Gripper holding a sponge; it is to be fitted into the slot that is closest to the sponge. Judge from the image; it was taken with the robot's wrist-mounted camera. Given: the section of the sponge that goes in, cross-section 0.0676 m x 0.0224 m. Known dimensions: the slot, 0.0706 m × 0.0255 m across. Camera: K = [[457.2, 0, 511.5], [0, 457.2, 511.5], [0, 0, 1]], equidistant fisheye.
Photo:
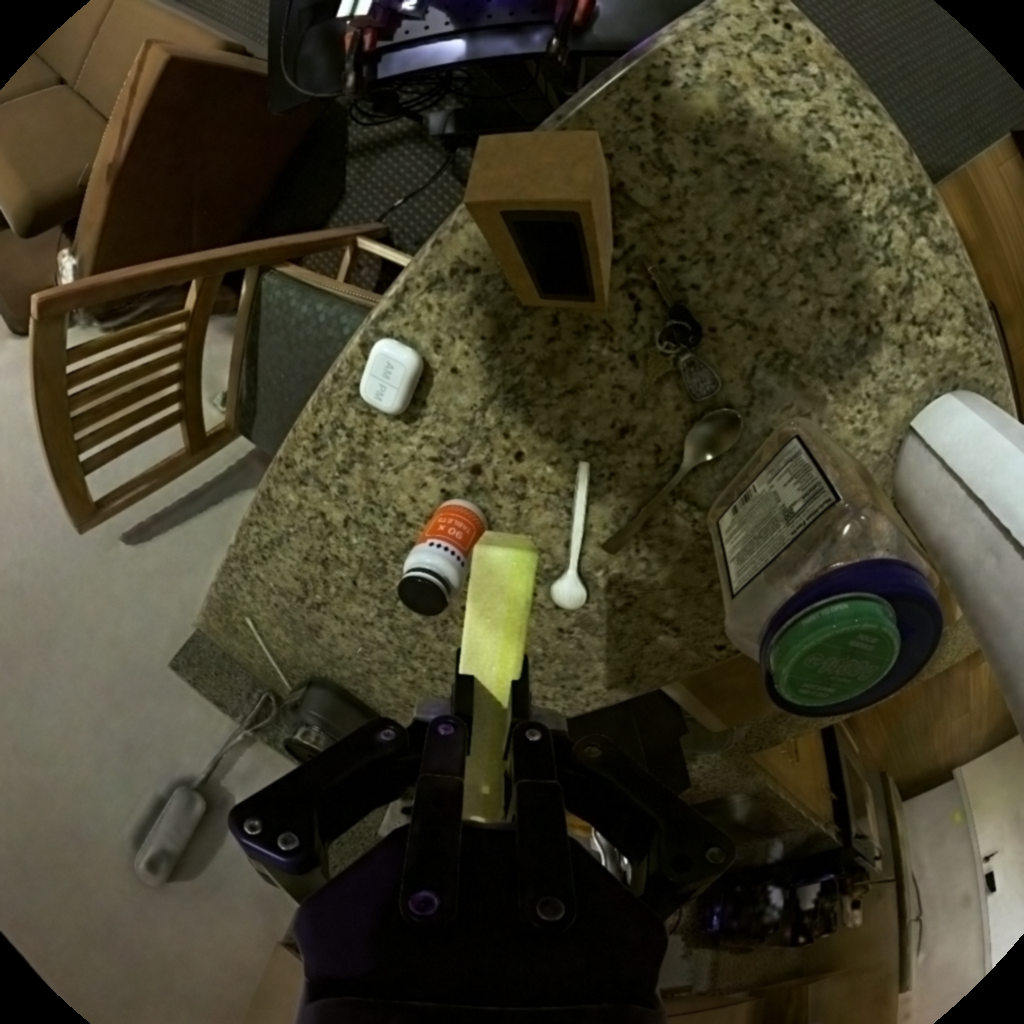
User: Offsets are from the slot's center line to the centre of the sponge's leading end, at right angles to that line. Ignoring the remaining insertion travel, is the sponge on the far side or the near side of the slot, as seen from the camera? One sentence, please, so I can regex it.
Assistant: It is on the near side.
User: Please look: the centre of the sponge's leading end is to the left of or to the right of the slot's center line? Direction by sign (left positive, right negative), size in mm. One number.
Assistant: 4.9
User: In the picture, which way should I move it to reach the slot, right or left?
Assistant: right
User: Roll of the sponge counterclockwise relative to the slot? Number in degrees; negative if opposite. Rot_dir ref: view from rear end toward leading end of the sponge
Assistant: -14
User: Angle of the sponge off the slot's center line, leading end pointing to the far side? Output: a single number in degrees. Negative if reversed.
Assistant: 1
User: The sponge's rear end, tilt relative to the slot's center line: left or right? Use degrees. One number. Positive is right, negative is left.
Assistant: 1
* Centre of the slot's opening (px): [556, 262]
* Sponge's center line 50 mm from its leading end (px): [493, 656]
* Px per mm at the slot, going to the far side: 1.0
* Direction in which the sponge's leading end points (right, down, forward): [0.12, -0.99, -0.03]
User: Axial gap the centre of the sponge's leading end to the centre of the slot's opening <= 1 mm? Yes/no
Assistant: No
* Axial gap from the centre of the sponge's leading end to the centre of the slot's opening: 125.8 mm
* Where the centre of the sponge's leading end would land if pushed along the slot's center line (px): [547, 249]
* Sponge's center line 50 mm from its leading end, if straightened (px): [491, 655]
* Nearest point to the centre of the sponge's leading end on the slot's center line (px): [519, 536]
